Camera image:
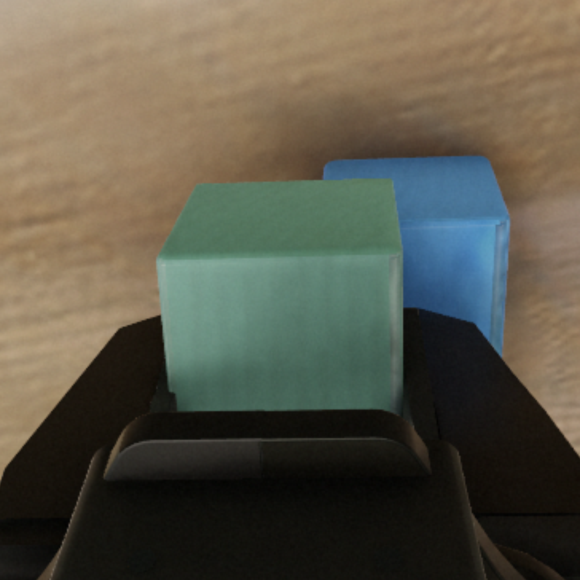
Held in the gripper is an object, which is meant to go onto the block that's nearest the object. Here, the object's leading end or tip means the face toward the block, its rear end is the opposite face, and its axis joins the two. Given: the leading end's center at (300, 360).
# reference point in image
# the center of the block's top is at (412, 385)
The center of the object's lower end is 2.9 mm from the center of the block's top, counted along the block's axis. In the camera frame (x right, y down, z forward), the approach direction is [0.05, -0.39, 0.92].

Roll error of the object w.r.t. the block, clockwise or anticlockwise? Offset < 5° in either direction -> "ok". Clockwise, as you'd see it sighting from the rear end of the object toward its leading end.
ok
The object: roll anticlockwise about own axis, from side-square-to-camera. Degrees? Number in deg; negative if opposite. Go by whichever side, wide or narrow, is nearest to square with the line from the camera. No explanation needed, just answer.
5
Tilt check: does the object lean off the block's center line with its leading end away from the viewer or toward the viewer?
away
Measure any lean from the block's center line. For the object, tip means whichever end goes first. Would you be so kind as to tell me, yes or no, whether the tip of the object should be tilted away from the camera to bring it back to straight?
No
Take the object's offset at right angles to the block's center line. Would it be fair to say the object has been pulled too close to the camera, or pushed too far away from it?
pulled
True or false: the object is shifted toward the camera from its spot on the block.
True
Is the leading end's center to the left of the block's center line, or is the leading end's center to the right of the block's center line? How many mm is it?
left, 18.1 mm
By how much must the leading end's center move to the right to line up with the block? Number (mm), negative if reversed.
18.1
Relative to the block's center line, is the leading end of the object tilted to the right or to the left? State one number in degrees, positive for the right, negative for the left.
-1
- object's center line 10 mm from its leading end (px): (299, 392)
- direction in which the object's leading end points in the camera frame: [0.04, -0.32, 0.95]
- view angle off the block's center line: 35°
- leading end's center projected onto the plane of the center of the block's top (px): (301, 351)
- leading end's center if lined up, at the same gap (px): (413, 395)
